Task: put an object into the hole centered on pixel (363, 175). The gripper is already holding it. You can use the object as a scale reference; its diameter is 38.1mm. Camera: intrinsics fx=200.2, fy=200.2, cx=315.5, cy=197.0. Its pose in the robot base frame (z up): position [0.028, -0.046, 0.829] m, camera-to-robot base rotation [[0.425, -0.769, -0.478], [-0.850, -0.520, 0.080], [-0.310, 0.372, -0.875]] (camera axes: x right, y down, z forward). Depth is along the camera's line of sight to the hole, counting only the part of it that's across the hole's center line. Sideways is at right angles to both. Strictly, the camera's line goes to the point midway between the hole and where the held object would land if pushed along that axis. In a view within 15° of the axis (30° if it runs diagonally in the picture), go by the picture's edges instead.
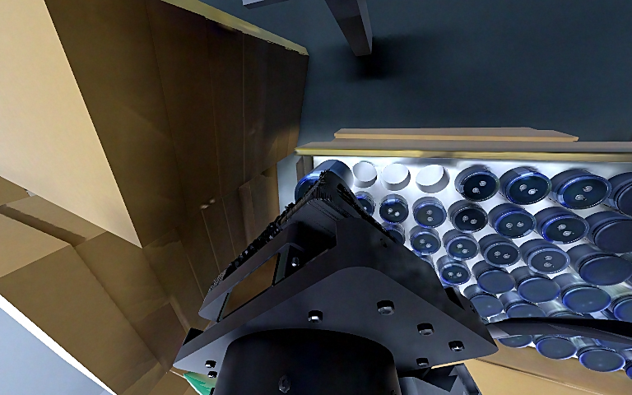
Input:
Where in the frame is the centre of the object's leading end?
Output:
[333, 179]
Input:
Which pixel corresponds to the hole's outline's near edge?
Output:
[370, 163]
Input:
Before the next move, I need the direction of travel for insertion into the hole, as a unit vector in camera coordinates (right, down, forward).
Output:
[0.31, -0.37, 0.87]
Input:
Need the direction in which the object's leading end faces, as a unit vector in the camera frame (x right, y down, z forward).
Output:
[0.30, -0.37, 0.88]
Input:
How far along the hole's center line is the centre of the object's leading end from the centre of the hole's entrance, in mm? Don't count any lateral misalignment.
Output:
Unclear at this size: about 85 to 115 mm. A closer look would help.
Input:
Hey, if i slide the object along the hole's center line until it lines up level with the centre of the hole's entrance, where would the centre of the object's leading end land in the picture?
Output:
[351, 156]
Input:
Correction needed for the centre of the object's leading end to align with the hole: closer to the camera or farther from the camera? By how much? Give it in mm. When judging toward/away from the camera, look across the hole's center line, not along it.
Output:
16.3 mm farther
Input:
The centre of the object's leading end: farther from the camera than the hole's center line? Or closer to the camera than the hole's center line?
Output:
Closer
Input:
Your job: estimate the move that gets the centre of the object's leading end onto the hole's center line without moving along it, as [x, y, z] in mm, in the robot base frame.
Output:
[-14.9, -28.2, 0.0]
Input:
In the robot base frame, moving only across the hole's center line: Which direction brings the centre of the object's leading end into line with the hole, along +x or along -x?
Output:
-x
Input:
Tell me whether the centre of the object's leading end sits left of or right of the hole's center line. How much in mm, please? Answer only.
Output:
27.4 mm left
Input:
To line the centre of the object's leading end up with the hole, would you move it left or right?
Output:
Right
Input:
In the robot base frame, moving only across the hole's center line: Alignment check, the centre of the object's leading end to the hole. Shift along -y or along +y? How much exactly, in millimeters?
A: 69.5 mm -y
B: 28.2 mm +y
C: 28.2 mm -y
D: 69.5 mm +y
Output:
C
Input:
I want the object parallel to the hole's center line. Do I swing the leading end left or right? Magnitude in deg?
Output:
Hard to tell from this view: probably between 22° left and 8° right. A closer look or another angle would help.
